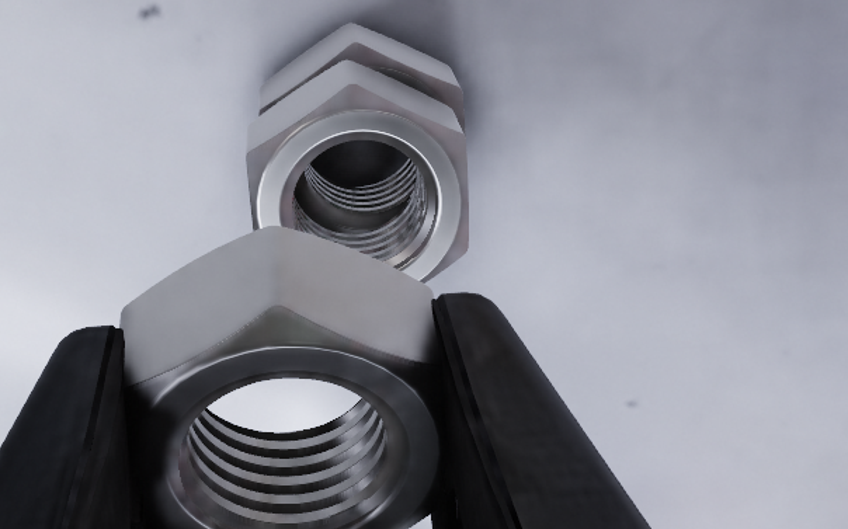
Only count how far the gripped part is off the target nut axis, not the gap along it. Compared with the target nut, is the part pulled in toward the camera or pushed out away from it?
Pulled in
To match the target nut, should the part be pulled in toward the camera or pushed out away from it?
Pushed out
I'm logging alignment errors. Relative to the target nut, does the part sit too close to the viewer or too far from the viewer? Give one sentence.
It sits too close to the viewer.
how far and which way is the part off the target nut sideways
8.4 mm left
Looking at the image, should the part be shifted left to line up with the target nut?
No
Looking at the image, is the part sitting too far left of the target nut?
Yes
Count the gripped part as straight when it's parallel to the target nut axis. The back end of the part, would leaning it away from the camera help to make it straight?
No
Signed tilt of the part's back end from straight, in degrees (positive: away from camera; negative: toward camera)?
+12°
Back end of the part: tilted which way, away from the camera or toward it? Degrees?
Away from the camera, 12°
